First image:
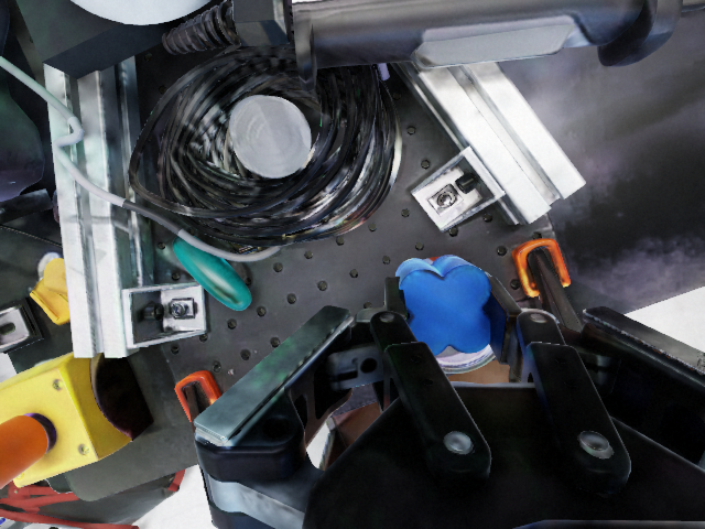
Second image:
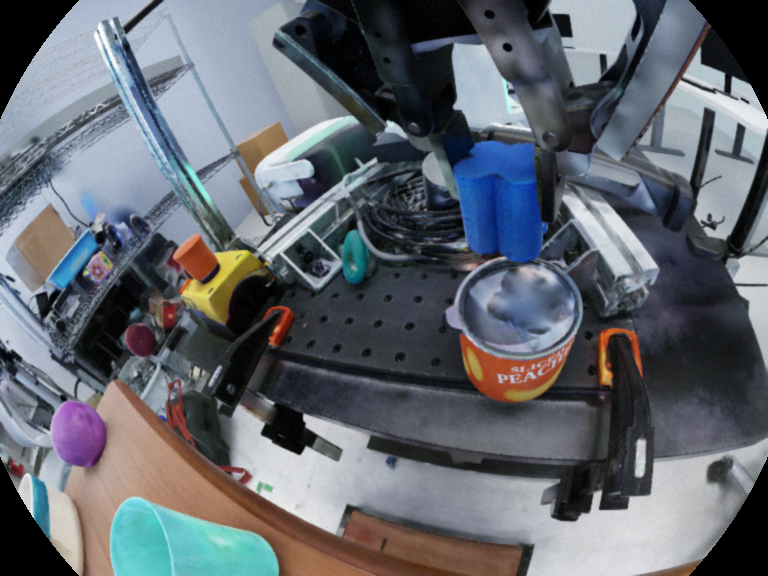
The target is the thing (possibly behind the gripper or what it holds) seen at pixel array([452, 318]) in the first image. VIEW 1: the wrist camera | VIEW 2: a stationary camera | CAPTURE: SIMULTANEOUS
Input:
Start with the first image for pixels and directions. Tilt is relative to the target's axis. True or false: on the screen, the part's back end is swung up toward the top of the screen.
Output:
False
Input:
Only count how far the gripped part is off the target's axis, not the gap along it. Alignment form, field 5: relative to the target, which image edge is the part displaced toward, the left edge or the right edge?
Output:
Left edge
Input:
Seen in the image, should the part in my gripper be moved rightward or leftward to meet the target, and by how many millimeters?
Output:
Rightward, 14.4 mm
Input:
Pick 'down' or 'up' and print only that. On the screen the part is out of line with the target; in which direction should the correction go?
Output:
down
